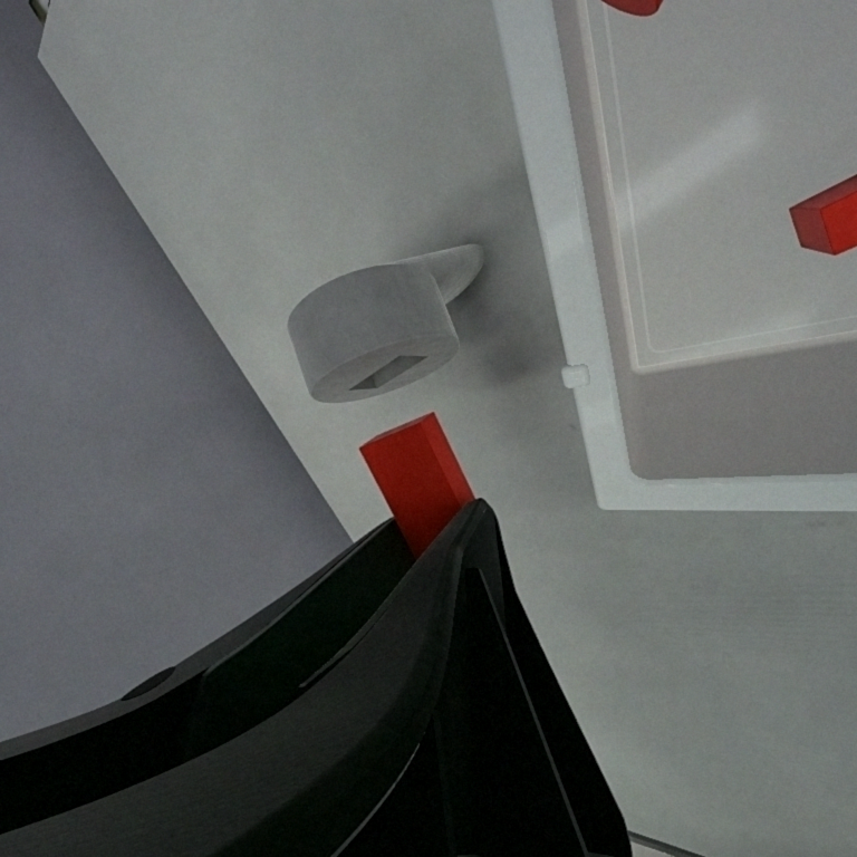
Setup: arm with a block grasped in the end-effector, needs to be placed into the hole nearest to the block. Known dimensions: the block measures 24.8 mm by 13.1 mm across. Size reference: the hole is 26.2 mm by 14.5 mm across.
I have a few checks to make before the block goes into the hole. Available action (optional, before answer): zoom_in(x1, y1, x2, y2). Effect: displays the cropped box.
zoom_in(230, 320, 560, 650)
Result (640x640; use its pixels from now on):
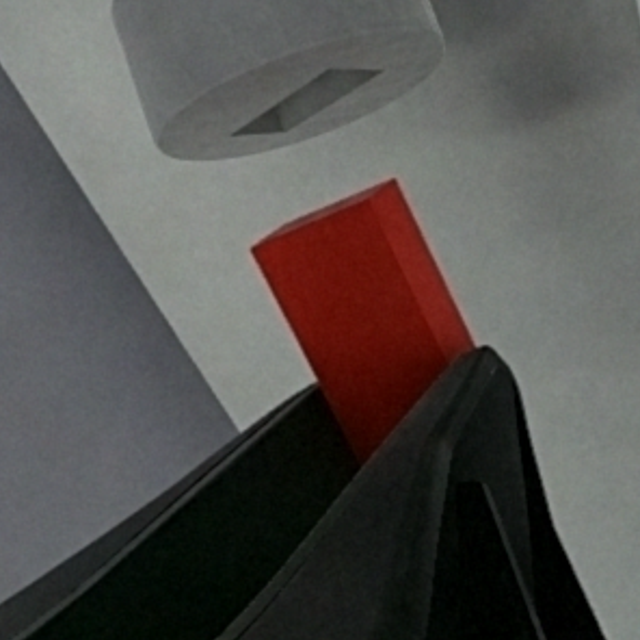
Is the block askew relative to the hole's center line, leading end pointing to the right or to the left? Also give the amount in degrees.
6° left
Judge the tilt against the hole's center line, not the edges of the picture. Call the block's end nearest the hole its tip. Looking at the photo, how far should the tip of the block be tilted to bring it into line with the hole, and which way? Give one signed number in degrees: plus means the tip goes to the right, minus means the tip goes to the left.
6°
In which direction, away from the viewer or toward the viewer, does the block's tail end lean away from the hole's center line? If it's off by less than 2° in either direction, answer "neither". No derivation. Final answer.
Away
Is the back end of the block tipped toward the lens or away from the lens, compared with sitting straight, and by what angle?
Away from the lens, 14°
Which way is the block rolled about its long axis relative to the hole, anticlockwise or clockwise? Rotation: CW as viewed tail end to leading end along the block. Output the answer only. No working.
Clockwise
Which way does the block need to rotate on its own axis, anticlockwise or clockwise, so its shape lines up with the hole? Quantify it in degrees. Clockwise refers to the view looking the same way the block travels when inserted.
10° anticlockwise
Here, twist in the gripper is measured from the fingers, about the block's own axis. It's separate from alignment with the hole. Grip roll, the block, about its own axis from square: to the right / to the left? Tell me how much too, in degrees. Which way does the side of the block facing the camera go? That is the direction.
1° right
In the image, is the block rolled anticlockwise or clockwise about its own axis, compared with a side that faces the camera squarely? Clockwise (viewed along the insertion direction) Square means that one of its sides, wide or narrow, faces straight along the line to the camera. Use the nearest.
Anticlockwise
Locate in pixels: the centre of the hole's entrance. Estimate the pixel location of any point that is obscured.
[305, 103]
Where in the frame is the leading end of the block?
[322, 212]
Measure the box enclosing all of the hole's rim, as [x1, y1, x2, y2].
[227, 68, 385, 136]
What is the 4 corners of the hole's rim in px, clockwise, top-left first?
[227, 136], [329, 68], [385, 70], [286, 132]
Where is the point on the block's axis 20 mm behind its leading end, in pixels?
[373, 315]
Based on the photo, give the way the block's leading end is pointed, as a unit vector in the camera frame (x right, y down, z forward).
[-0.43, -0.89, -0.14]
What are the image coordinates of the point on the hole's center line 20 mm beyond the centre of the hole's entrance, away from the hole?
[345, 212]
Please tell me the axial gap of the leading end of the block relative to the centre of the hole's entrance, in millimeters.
19
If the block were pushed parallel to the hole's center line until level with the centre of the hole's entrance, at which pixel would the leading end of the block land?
[285, 111]
